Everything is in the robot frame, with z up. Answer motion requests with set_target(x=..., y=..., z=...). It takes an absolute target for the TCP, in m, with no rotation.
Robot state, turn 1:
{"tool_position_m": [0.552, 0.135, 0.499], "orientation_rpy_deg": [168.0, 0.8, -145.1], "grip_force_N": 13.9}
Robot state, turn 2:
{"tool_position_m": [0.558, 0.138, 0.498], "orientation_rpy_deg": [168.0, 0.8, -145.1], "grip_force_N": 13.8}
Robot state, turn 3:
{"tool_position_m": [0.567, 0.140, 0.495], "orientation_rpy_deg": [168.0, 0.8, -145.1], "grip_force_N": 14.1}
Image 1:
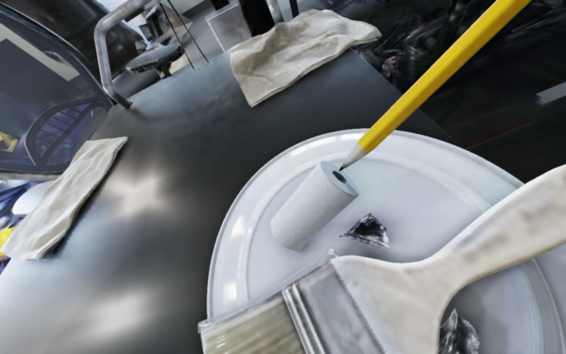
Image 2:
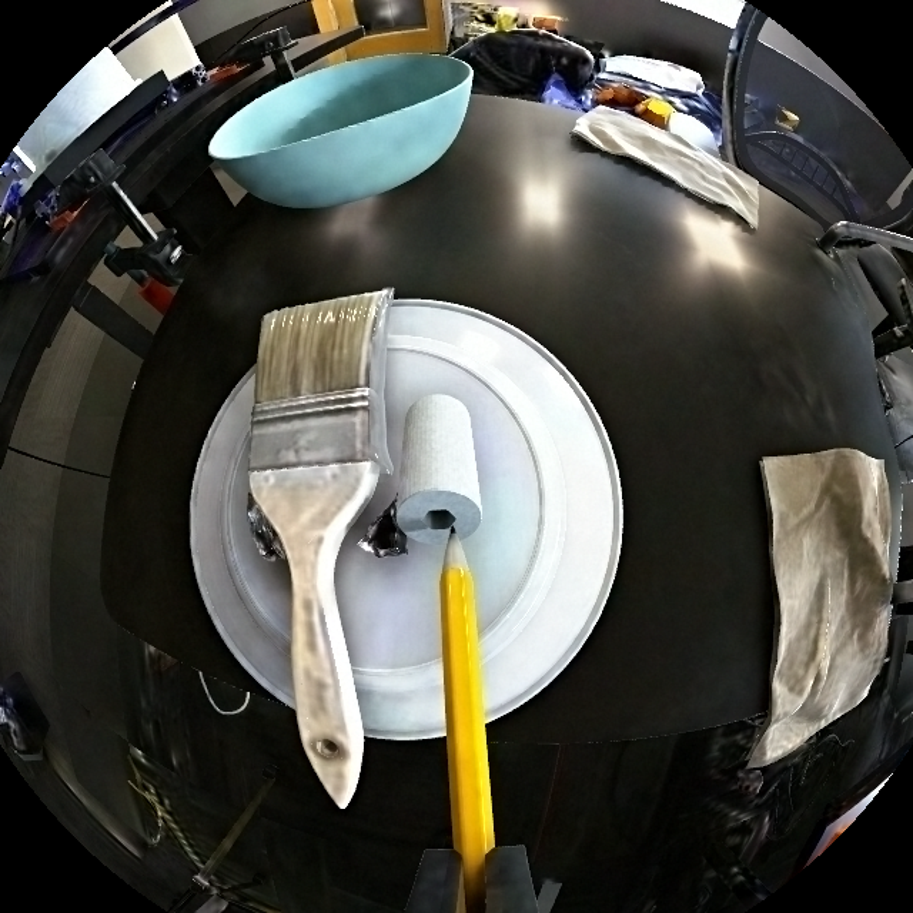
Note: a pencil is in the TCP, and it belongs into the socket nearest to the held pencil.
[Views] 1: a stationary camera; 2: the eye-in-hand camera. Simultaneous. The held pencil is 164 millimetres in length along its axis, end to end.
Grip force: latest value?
14.1 N
